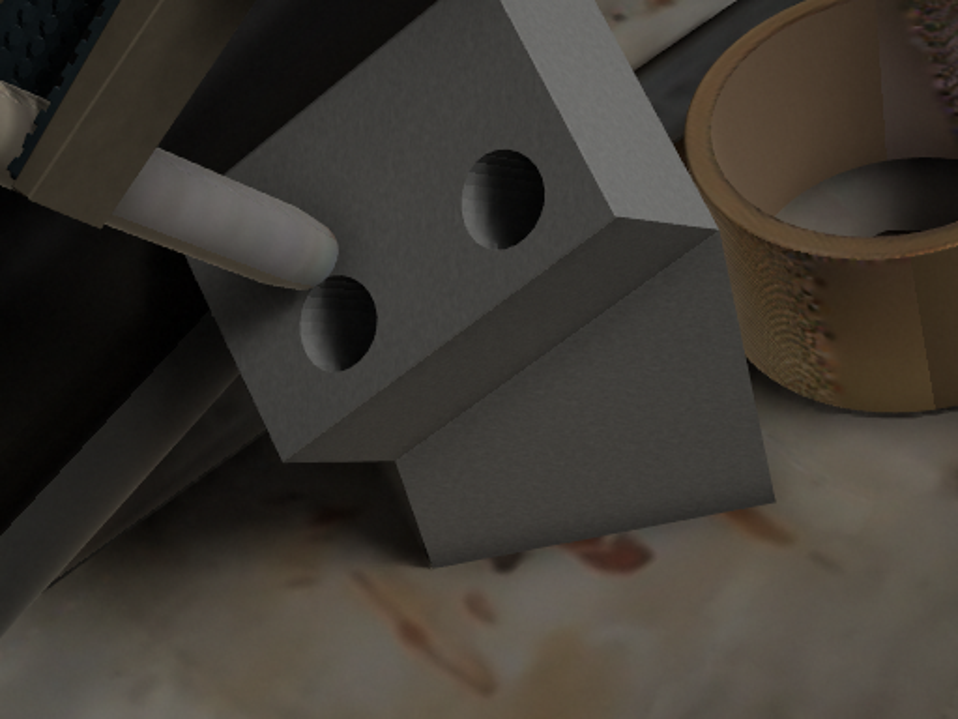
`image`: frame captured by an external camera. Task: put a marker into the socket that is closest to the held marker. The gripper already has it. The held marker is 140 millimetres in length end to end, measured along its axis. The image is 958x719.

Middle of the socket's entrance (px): (338, 324)
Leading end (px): (311, 258)
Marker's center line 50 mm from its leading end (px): (166, 203)
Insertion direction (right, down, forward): [0.54, 0.02, 0.84]
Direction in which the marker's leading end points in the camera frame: [0.45, 0.16, 0.88]
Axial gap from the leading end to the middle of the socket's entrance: 3.8 mm
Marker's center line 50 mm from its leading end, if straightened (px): (140, 242)
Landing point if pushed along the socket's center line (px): (323, 259)

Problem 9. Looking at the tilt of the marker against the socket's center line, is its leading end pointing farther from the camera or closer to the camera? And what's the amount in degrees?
Farther, 5°

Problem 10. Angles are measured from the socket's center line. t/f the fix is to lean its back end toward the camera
false

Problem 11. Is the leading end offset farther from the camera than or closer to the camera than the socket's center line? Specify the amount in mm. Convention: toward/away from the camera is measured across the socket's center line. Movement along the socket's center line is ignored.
Farther, 4.5 mm

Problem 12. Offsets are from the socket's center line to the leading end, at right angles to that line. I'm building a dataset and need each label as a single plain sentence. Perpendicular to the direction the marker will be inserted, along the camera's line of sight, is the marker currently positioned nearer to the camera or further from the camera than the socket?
It is positioned further from the camera.
